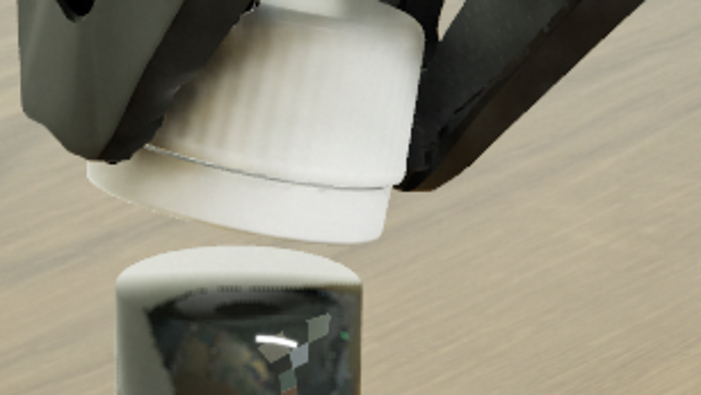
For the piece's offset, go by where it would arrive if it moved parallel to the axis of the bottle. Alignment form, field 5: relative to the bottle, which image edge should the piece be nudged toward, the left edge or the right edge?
Right edge
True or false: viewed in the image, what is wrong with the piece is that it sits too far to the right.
False
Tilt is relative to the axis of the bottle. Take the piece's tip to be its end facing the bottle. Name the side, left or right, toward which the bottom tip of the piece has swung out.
left
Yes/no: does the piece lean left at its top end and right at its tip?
no
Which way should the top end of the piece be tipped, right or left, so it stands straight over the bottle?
It should be tipped left.
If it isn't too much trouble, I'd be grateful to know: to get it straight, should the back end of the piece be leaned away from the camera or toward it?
Toward
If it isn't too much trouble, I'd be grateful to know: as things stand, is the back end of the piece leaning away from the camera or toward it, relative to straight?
Away
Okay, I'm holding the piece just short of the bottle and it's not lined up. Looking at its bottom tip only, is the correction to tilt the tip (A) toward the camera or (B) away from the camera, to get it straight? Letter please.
B
